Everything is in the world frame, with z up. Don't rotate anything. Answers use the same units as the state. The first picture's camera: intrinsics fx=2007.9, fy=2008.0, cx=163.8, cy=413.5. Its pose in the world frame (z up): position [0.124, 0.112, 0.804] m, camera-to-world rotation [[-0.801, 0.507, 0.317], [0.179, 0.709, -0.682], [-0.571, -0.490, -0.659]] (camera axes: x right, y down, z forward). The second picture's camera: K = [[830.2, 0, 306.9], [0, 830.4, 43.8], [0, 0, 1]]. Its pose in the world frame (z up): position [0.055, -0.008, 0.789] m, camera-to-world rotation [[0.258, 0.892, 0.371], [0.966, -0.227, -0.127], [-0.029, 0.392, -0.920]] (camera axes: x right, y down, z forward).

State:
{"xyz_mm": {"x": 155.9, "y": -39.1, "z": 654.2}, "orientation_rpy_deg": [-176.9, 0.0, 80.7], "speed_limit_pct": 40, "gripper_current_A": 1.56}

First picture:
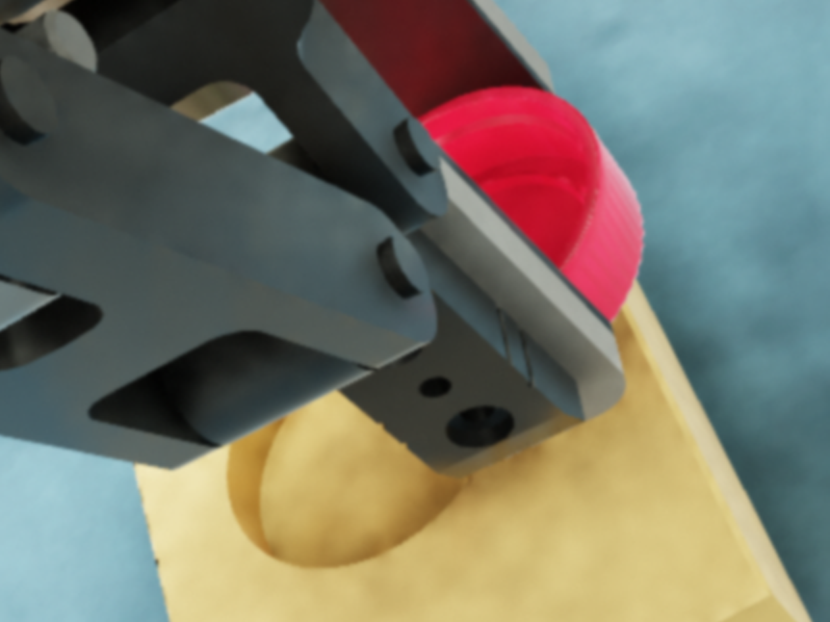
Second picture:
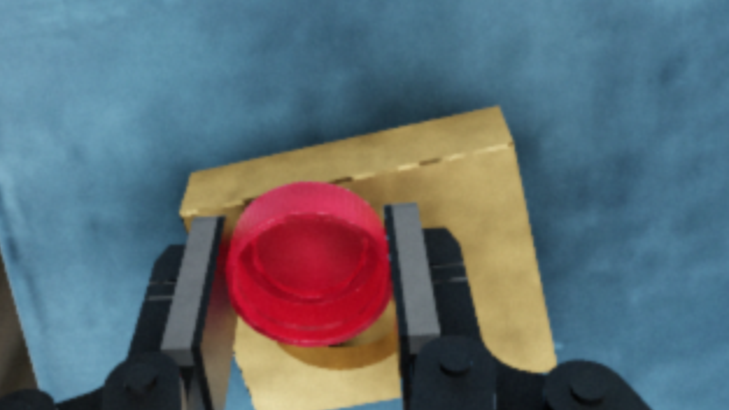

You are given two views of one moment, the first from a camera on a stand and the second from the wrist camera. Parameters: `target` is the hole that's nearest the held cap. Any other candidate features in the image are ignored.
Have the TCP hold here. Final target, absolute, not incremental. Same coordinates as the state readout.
{"x": 155.9, "y": -39.1, "z": 654.2}

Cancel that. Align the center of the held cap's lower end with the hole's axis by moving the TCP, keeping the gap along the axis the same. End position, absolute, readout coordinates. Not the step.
{"x": 180.2, "y": -38.7, "z": 654.2}
